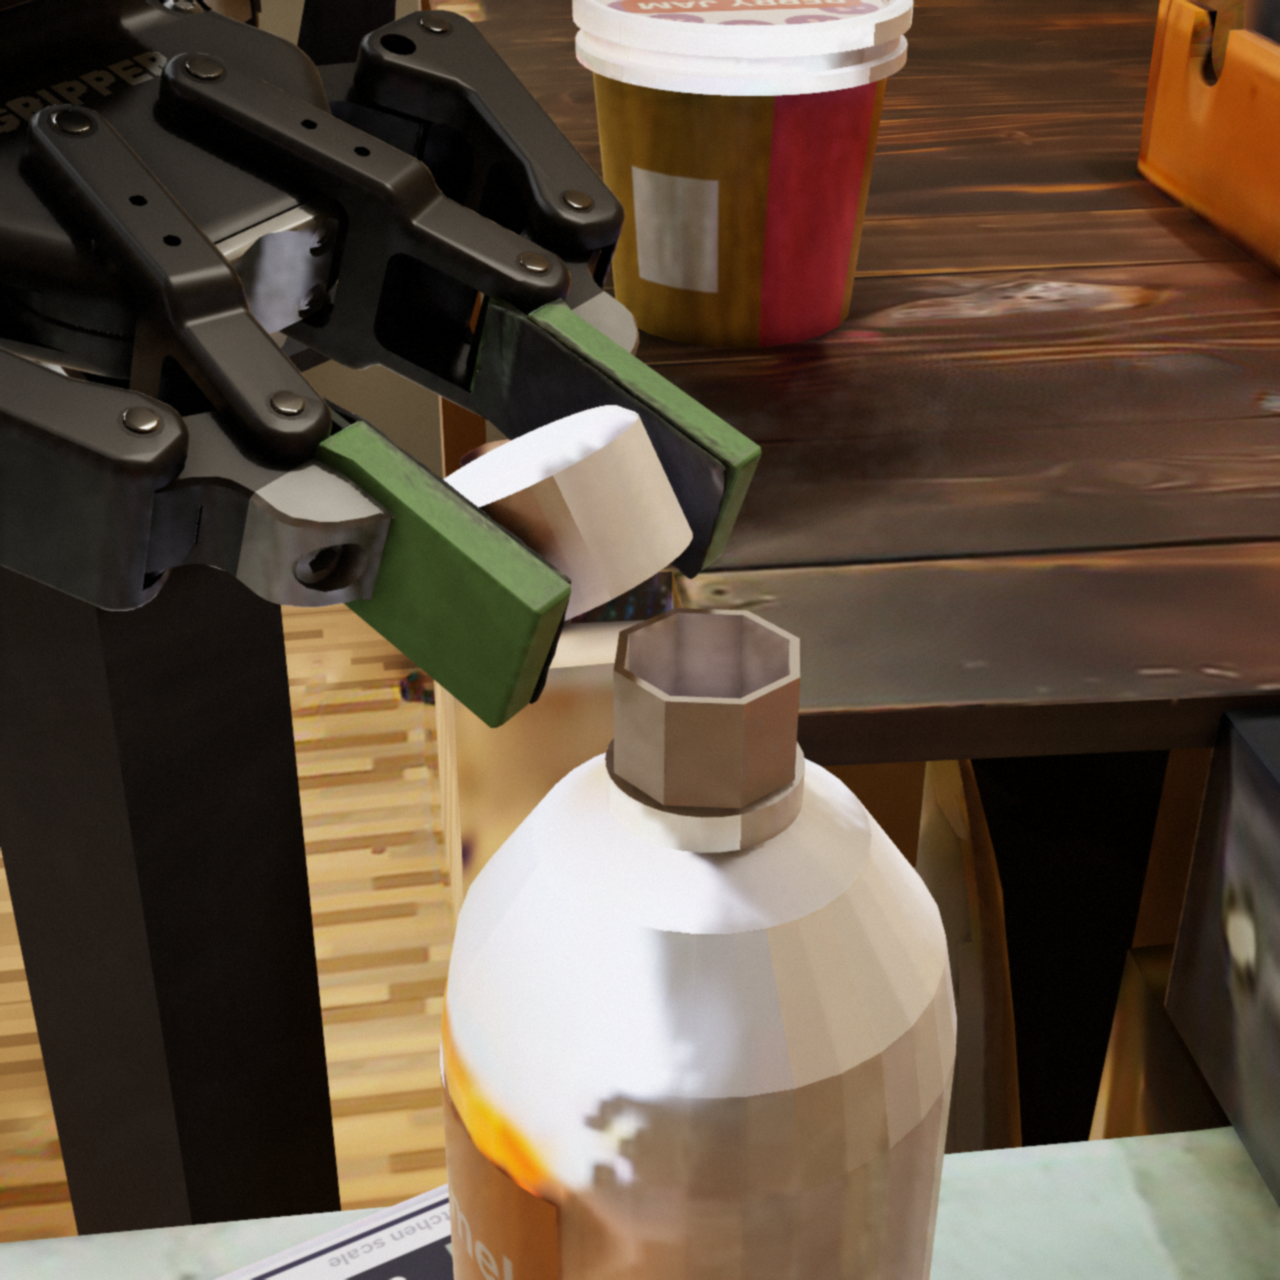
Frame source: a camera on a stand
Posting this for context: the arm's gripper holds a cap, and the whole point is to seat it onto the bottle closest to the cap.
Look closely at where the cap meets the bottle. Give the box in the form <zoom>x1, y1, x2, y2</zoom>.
<zoom>180, 150, 910, 880</zoom>
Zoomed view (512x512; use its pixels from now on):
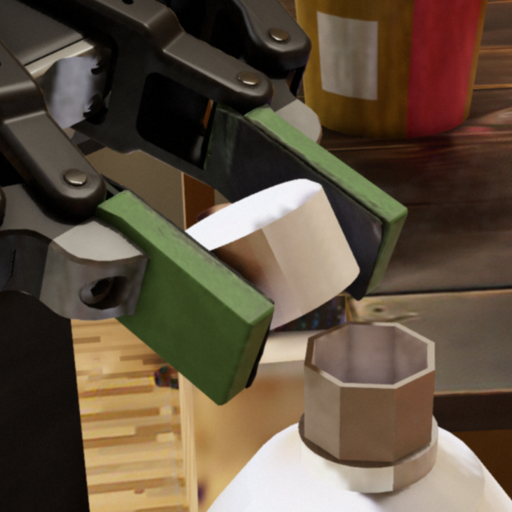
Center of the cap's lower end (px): (284, 303)
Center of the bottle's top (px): (370, 353)
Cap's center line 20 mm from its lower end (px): (241, 213)
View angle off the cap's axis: 77.3 degrees
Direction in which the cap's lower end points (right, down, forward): [0.41, 0.87, 0.26]
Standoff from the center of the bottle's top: 0.83 cm
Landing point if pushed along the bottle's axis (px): (284, 339)
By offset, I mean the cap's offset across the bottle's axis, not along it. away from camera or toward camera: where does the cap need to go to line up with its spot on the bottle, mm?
toward camera, 5.3 mm
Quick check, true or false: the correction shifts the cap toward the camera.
True
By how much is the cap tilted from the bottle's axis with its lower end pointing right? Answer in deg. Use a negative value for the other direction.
+24.7
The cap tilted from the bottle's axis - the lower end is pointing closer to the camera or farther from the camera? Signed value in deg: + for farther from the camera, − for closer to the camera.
-13.6
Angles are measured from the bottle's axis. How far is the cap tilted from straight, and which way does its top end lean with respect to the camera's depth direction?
13.6 degrees, top end away from the camera
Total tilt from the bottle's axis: 28.0 degrees
